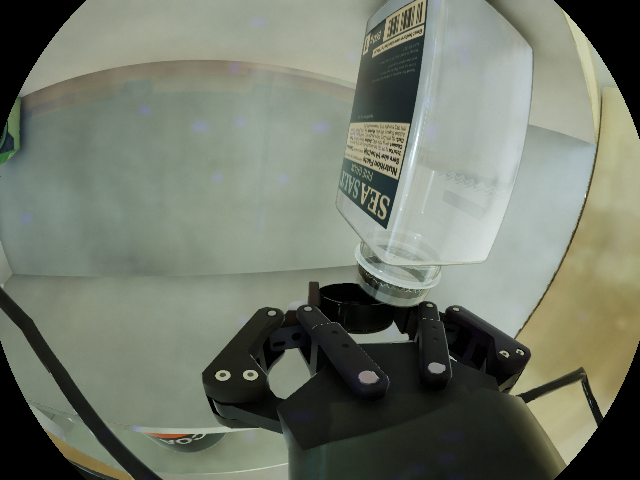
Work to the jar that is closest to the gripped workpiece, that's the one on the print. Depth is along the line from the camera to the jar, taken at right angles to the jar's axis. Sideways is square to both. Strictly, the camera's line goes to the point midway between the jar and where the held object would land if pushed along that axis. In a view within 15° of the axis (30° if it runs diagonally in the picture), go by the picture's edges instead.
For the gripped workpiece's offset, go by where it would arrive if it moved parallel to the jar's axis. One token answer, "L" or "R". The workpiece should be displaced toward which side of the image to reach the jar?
R
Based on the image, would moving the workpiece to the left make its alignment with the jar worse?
Yes
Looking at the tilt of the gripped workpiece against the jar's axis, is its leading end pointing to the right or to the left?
Left
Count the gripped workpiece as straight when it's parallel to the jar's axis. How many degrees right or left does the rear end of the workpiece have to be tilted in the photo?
13° left.
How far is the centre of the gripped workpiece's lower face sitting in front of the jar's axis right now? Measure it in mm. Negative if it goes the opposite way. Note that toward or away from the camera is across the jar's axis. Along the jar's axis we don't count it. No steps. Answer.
-2.2
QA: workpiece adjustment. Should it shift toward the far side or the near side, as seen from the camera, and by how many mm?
Near side, 2.2 mm
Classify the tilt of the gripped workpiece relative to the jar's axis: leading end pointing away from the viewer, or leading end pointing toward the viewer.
Away
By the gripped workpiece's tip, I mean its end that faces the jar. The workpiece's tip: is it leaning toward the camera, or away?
away
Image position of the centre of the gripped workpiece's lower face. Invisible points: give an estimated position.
(357, 292)
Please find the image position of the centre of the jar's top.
(391, 282)
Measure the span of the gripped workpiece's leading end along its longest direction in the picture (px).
79
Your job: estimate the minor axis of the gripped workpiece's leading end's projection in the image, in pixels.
22
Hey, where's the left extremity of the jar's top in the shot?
(355, 270)
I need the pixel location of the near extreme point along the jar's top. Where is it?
(385, 304)
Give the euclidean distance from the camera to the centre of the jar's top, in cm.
15.0 cm
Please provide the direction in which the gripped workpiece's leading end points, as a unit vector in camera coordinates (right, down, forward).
[0.05, -1.00, -0.06]
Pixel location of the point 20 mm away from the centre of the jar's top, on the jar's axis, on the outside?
(382, 305)
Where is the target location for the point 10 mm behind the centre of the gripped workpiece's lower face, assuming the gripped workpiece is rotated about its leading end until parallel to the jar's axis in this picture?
(353, 303)
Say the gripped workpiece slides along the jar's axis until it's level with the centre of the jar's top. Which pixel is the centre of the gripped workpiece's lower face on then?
(363, 271)
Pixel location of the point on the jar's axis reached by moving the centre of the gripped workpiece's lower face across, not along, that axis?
(383, 303)
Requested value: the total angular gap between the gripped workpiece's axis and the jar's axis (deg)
23
